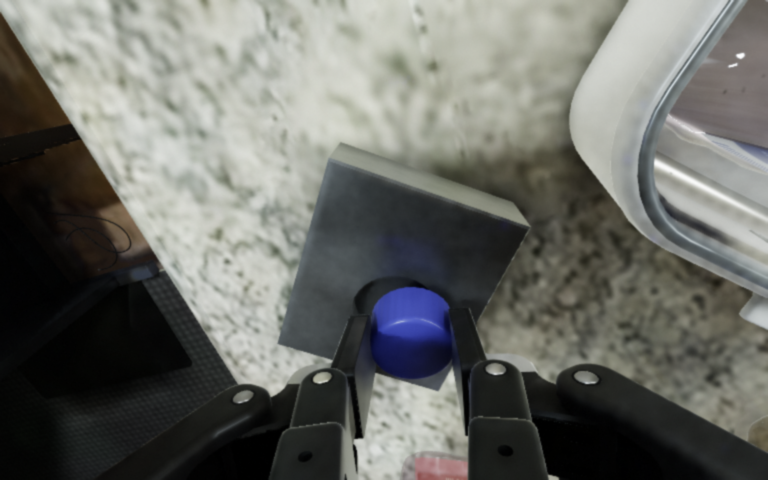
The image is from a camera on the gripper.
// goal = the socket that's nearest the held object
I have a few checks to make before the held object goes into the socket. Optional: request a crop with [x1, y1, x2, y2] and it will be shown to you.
[300, 200, 490, 390]
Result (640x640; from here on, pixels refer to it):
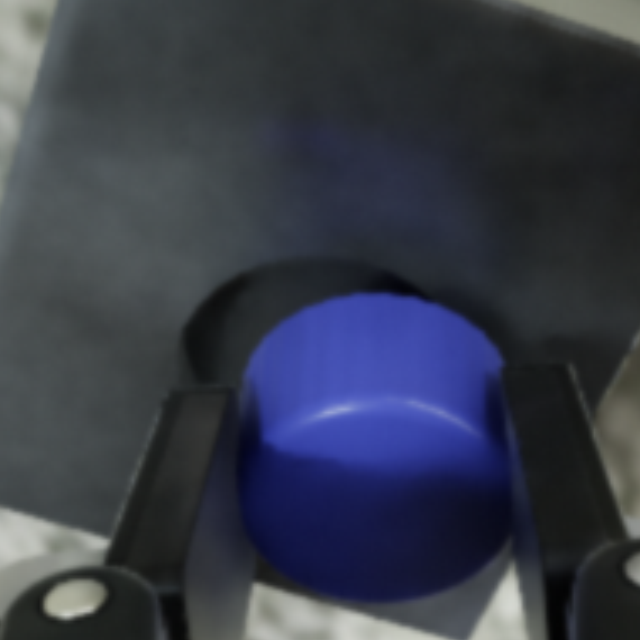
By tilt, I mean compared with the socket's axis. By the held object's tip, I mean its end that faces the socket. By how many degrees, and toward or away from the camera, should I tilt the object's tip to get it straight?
5 degrees, away from the camera.
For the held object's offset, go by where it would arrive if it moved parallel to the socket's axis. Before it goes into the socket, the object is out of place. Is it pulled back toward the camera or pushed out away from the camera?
Pulled back
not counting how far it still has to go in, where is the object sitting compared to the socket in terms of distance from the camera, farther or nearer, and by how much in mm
nearer, 3.0 mm
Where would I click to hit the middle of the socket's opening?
(319, 383)
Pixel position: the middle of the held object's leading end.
(375, 401)
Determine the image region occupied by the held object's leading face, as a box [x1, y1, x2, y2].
[241, 293, 512, 499]
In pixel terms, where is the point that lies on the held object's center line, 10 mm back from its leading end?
(377, 465)
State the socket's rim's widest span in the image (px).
295
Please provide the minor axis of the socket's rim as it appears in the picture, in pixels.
241
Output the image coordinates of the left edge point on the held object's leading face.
(240, 398)
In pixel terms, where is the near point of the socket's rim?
(320, 255)
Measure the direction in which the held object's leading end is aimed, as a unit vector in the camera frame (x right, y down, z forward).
[0.05, -0.50, 0.86]
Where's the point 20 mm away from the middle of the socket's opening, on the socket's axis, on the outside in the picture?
(314, 496)
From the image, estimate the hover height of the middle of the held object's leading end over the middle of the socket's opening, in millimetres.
7.3
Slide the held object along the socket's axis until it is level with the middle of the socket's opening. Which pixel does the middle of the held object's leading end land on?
(375, 363)
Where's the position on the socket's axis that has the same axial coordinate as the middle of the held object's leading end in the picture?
(317, 421)
